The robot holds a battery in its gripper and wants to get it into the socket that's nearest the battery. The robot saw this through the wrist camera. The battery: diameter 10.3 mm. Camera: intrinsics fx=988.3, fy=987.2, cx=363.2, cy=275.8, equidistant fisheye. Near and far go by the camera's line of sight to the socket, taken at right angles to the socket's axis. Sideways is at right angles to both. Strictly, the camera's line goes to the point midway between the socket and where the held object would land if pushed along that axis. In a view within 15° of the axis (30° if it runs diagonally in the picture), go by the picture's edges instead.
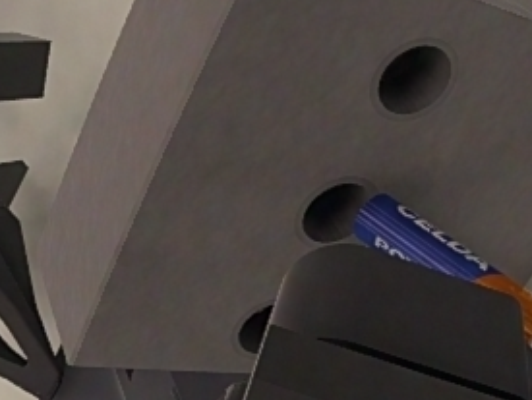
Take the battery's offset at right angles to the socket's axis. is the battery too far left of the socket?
no
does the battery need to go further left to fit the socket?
yes
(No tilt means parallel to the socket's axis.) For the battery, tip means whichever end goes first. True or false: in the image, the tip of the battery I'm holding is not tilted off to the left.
False
